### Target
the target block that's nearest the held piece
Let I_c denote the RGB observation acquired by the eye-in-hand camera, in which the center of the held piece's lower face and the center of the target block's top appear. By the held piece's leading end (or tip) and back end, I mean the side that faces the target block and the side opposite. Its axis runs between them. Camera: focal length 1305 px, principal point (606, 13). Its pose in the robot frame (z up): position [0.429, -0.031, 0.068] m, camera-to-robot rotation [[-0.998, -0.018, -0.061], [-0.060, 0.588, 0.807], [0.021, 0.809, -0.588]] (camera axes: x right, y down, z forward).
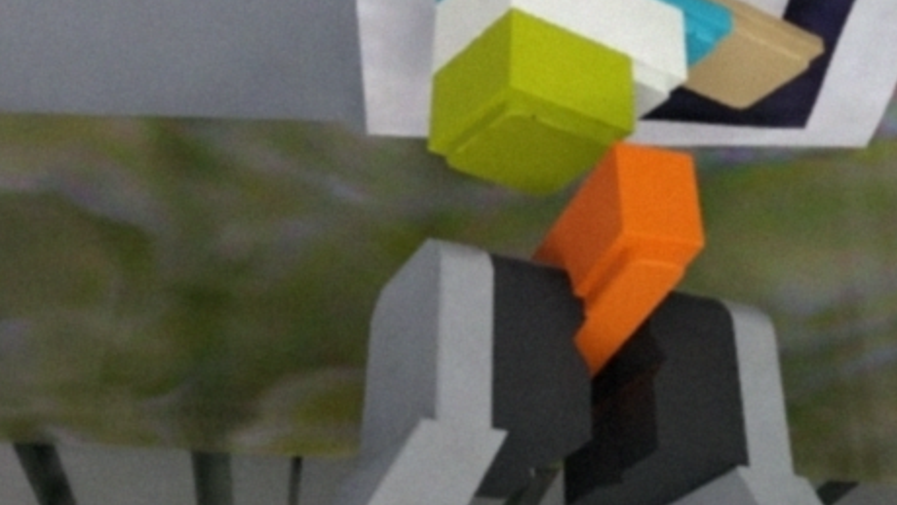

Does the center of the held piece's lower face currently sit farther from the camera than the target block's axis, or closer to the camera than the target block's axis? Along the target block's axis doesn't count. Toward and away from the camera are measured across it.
closer
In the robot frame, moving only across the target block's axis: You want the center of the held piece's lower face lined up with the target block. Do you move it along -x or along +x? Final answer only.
+x
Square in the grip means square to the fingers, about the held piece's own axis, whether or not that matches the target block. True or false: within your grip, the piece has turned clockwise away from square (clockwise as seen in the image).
False
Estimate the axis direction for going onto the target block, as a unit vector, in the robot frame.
[0.00, 0.00, -1.00]
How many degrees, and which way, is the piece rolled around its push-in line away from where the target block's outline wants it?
14° counterclockwise.
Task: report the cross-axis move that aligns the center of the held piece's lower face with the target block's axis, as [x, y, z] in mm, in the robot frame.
[5.7, 2.1, 0.0]
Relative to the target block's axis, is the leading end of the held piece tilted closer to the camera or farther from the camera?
farther
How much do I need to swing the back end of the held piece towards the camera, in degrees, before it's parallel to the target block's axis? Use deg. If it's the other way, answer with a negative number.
-5
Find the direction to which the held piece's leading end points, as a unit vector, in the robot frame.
[0.05, 0.09, -0.99]
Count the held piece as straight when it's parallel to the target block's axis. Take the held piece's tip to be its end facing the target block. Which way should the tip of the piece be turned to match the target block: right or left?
Right
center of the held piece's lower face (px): (586, 236)
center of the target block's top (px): (530, 157)
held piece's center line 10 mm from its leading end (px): (593, 328)
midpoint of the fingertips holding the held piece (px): (572, 285)
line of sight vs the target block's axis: 60 deg
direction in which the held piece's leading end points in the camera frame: [-0.07, -0.75, 0.65]
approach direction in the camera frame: [-0.02, -0.81, 0.59]
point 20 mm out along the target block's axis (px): (527, 340)
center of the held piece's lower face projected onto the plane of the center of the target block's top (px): (585, 148)
